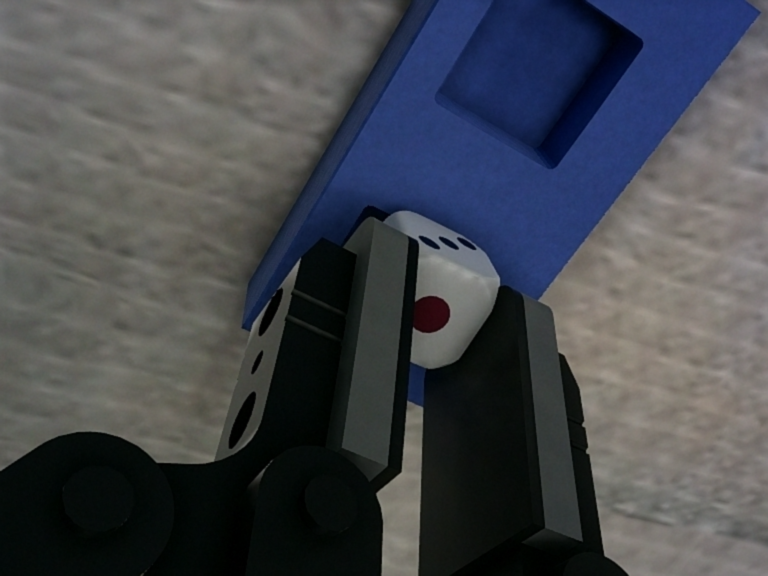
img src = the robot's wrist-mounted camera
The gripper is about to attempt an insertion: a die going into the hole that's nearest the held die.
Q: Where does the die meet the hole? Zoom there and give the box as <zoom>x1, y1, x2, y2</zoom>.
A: <zoom>240, 50, 610, 420</zoom>
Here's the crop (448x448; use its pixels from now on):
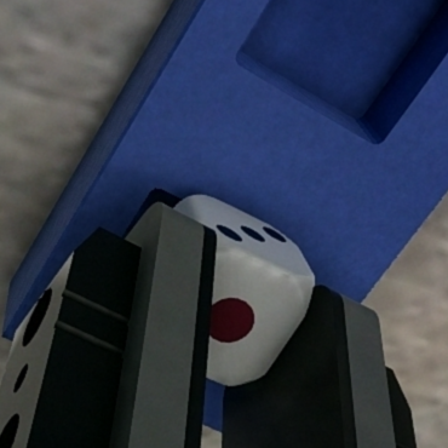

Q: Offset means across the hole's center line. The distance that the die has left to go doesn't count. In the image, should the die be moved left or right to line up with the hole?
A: Left

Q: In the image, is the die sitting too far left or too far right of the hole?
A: Right

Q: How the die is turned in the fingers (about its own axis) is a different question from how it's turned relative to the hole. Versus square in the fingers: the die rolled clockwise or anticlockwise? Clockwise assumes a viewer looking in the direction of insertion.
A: Anticlockwise

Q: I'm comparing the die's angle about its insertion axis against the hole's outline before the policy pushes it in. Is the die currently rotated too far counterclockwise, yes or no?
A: Yes.

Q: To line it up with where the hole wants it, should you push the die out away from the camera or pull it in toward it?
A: Push out

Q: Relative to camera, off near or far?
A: Near

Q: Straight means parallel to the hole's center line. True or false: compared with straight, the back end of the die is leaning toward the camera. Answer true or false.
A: true

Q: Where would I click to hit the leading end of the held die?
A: (209, 261)

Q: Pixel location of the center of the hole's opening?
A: (183, 289)

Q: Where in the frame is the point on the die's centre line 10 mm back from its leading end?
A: (221, 296)

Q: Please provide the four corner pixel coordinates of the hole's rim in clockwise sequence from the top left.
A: (154, 184), (298, 259), (210, 381), (71, 318)

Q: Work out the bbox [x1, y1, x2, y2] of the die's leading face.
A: [125, 182, 294, 334]

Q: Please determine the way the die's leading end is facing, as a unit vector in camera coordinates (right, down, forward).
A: [-0.10, -0.44, 0.89]

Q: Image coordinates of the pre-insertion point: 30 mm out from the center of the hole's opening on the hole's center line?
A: (209, 431)

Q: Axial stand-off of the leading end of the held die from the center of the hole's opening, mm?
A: 1.2 mm

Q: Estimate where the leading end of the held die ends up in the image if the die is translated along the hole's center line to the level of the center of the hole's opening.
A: (208, 257)

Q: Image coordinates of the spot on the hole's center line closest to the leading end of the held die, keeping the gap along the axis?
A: (184, 293)

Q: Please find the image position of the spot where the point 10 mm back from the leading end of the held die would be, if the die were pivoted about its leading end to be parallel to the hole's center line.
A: (219, 300)
